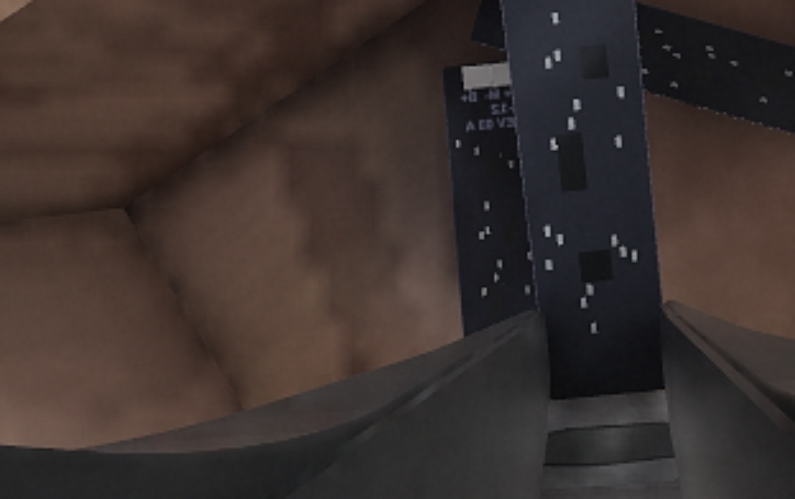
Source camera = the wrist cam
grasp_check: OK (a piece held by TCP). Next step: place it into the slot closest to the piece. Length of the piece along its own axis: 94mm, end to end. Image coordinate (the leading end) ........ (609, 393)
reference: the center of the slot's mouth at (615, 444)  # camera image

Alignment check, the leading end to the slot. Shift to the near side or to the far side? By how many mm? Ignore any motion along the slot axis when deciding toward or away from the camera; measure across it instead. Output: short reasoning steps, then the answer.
Leading end at (609, 393), slot at (615, 444)
Gap along the axis ≈ 1.7 mm
Pushed straight in, it lands at (610, 402)
Its miss has a component of 41.7 px to the far side
Scale that way ≈ 4.78 px/mm
Offset = 41.7 / 4.78 = 8.7 mm
Answer: 8.7 mm to the near side
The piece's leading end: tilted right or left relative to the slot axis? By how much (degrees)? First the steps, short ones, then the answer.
Leading end at (609, 393)
50 mm back along its center line: (578, 89)
If it were straight, that would be at (584, 94)
The difference has a component of 6.6 px left
At about 6.73 px/mm, that's 6.6 / 6.73 = 1.0 mm
Its back end leans asin(1.0 / 50) = 1° that way, so its leading end points right
Answer: 1 degree right
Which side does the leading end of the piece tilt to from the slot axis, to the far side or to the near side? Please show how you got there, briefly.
Leading end at (609, 393)
50 mm back along its center line: (578, 89)
If it were straight, that would be at (584, 94)
The difference has a component of 6.0 px to the far side
At about 1.47 px/mm, that's 6.0 / 1.47 = 4.1 mm
Its back end leans asin(4.1 / 50) = 5° that way, so its leading end points to the near side
Answer: near side
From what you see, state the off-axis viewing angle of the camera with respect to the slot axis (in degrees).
48
